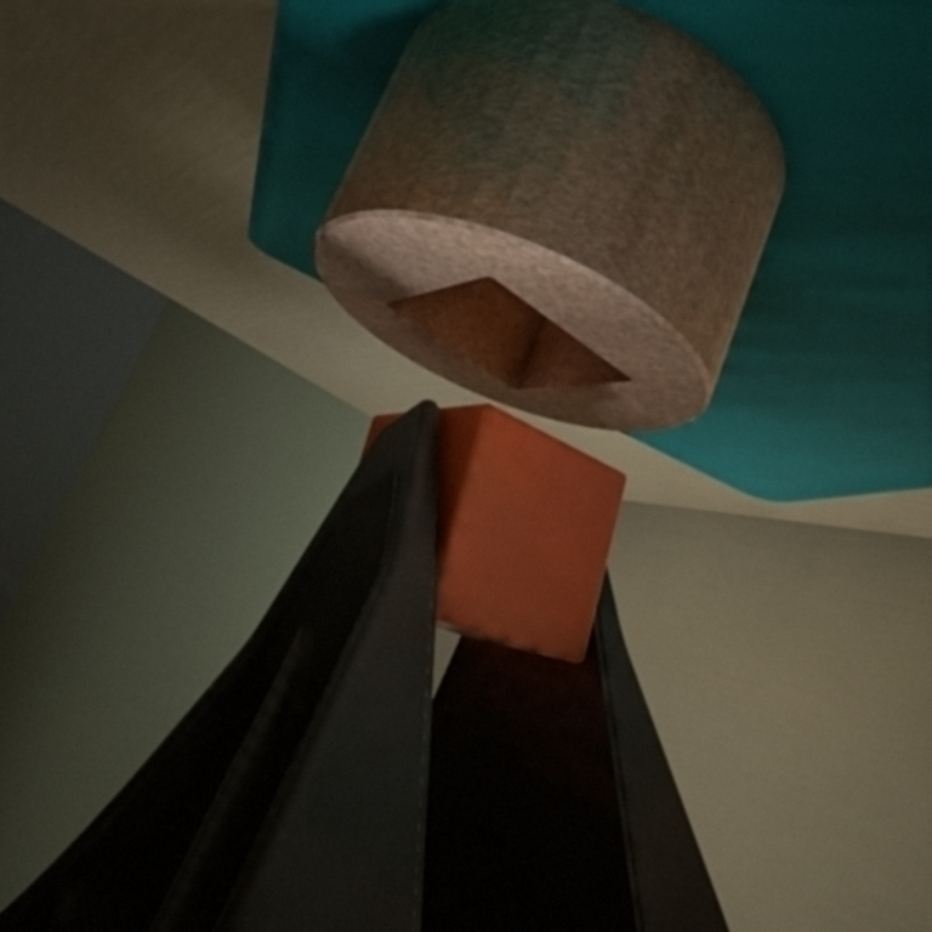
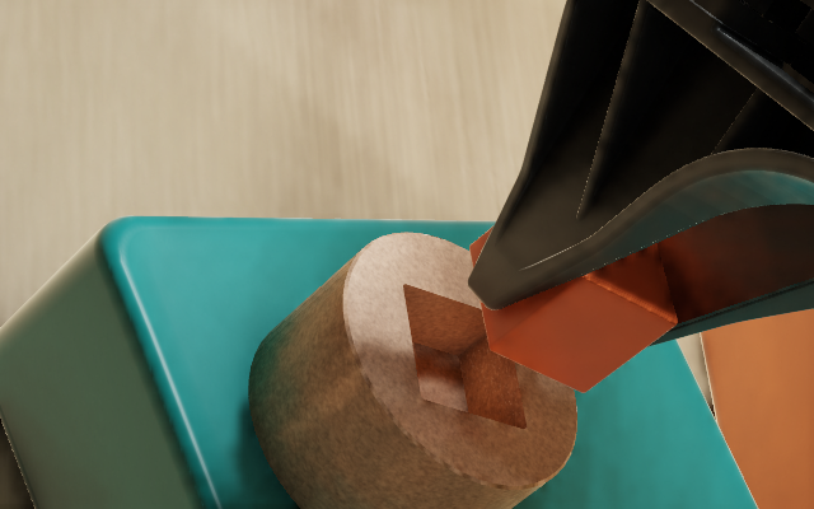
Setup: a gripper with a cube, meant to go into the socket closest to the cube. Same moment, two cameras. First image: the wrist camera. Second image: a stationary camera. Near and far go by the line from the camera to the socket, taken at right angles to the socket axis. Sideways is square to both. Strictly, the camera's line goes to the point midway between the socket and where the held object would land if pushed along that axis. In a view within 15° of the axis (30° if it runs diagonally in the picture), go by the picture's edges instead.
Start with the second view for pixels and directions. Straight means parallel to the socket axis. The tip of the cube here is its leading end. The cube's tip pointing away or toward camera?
toward
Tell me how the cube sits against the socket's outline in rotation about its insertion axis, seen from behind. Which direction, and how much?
Clockwise, 3 degrees
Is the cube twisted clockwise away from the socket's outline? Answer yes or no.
Yes
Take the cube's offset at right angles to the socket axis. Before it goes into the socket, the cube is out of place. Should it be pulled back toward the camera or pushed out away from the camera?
Pulled back
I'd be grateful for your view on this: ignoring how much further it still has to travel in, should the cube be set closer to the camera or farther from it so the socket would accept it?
closer
